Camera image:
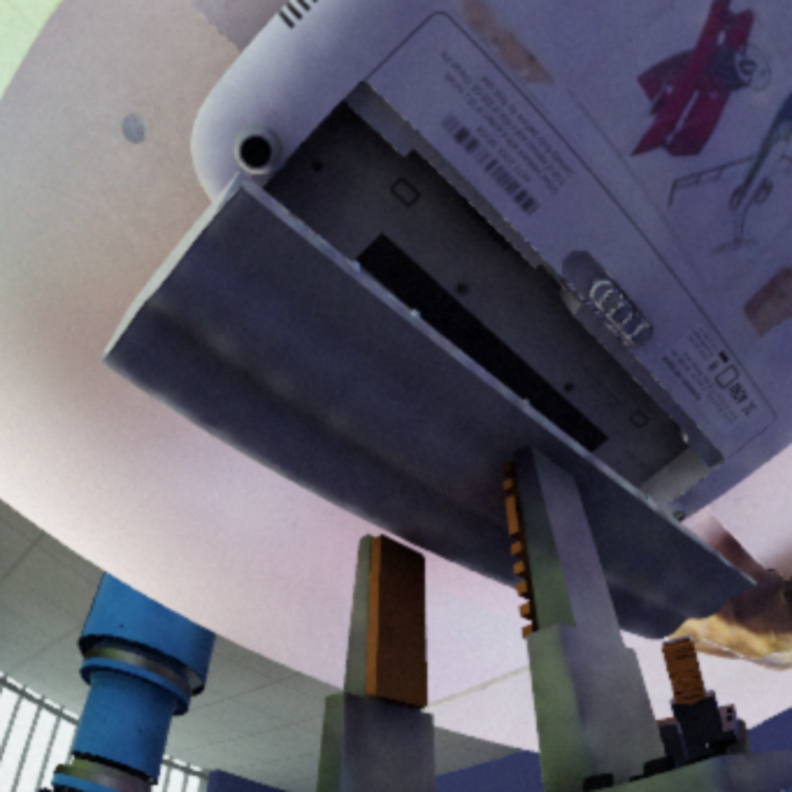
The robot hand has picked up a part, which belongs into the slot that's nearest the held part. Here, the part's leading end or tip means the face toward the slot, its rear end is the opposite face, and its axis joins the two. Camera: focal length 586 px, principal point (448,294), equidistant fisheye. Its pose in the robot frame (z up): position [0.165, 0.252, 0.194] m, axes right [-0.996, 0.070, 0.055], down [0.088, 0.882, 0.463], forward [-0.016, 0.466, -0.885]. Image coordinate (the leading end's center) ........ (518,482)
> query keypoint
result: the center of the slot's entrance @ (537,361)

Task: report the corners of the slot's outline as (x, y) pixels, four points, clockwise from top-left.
(363,77), (727,459), (632,525), (244,206)
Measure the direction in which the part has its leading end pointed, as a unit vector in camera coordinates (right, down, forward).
[-0.07, -0.57, 0.82]
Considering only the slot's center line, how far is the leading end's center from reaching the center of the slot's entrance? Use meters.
0.0512 m
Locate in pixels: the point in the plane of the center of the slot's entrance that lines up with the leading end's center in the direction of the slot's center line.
(495,370)
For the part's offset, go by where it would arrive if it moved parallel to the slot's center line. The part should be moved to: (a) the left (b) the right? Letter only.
b
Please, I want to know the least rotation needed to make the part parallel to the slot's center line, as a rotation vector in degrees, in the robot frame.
[7, 1, 0]
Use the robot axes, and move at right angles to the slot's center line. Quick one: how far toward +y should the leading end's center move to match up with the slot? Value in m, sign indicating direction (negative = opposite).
-0.0018
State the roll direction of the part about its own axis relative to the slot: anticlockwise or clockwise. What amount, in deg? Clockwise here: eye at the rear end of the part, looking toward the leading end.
Clockwise, 1°
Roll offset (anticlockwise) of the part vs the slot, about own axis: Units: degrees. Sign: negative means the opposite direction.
-1
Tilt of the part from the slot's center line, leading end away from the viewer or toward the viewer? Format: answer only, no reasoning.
Toward
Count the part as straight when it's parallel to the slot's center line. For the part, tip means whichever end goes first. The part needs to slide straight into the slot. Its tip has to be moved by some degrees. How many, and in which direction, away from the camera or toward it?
7 degrees, away from the camera.
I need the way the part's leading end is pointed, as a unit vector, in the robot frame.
[0.01, -0.13, -0.99]
